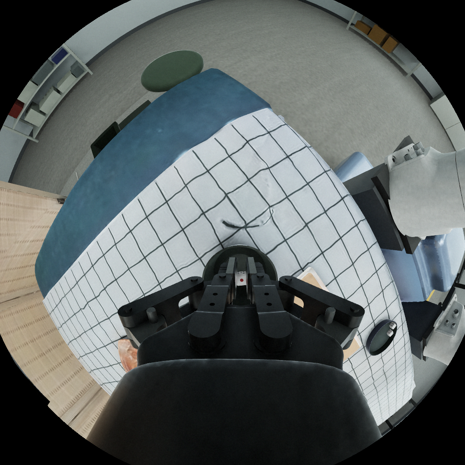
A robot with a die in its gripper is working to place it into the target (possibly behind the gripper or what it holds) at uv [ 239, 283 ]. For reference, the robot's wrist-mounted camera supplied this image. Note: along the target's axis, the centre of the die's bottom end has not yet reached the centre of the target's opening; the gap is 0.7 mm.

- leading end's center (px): (241, 276)
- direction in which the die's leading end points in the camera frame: [0.06, -0.05, 1.00]
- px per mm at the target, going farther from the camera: 1.0
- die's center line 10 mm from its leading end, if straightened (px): (242, 279)
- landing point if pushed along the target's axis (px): (241, 276)
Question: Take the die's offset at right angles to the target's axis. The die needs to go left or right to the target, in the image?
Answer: Left
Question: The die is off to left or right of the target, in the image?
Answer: Right
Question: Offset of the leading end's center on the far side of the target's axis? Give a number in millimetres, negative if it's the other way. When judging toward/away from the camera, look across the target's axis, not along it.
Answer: -7.2
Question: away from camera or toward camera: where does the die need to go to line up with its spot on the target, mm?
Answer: away from camera, 7.2 mm
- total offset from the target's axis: 7.5 mm
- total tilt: 3.1°
